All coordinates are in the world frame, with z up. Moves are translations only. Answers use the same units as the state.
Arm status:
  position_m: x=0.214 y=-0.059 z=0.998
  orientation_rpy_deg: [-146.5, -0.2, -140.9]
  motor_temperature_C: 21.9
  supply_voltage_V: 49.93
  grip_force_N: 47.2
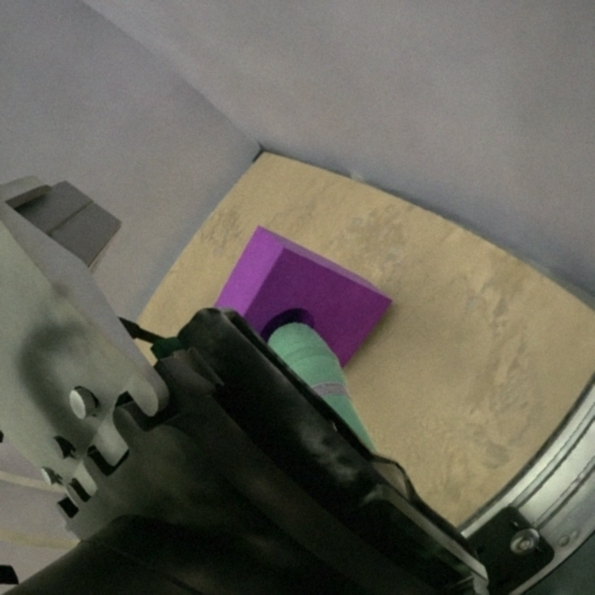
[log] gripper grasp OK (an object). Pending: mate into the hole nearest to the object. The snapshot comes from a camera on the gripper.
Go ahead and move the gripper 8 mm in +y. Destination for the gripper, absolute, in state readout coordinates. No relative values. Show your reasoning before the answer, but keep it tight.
Now at x=0.214 y=-0.059 z=0.998
Move by x=0.000 y=0.008 z=0.000
x: 0.214 + 0.000 = 0.214
y: -0.059 + 0.008 = -0.051
z: 0.998 + 0.000 = 0.998
Answer: x=0.214 y=-0.051 z=0.998
